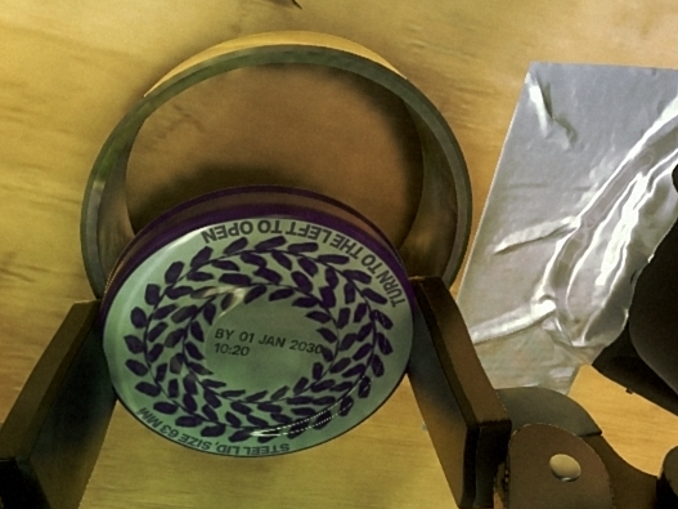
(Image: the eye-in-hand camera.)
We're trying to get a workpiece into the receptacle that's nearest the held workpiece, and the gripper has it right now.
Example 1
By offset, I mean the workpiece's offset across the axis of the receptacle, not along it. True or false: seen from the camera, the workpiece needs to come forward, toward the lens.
True

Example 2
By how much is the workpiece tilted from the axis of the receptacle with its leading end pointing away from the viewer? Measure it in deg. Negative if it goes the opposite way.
0

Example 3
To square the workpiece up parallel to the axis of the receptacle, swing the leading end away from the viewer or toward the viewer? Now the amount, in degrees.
0 degrees

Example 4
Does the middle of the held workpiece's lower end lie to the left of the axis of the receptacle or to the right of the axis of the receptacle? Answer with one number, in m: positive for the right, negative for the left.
-0.0056

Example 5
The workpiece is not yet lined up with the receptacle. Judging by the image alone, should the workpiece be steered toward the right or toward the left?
Toward the right
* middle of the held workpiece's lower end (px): (260, 319)
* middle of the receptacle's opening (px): (280, 243)
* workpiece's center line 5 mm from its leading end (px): (261, 336)
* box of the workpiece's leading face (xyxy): [103, 183, 409, 425]
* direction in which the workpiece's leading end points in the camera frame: [-0.08, -0.40, 0.91]
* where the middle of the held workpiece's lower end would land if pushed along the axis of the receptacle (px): (260, 308)
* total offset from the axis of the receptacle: 0.0176 m
